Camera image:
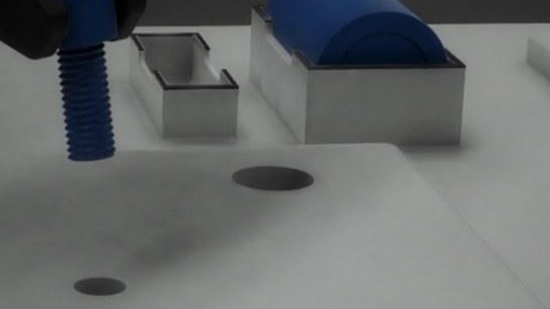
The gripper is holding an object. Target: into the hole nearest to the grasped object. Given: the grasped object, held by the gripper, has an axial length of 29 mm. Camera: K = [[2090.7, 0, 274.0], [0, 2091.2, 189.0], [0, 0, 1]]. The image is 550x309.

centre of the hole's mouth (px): [99, 285]
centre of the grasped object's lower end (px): [92, 156]
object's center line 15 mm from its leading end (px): [83, 70]
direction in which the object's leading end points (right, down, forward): [0.08, 0.97, 0.24]

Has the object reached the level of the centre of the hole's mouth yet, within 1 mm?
no
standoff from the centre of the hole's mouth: 22.2 mm
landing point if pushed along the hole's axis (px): [89, 277]
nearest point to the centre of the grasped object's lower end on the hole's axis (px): [102, 163]

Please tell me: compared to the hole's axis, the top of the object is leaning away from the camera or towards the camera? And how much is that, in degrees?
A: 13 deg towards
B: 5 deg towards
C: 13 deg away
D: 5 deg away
D

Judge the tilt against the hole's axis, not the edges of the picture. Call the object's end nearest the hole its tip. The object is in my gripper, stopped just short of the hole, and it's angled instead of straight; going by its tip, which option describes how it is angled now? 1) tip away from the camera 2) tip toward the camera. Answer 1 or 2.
2

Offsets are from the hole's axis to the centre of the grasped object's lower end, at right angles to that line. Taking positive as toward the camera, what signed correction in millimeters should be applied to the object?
+3.9 mm

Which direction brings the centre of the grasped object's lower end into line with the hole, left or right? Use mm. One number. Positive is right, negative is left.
1.8

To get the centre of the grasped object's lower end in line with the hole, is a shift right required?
yes

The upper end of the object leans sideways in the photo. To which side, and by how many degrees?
Left, 7°

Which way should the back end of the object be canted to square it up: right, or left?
It should be canted right.
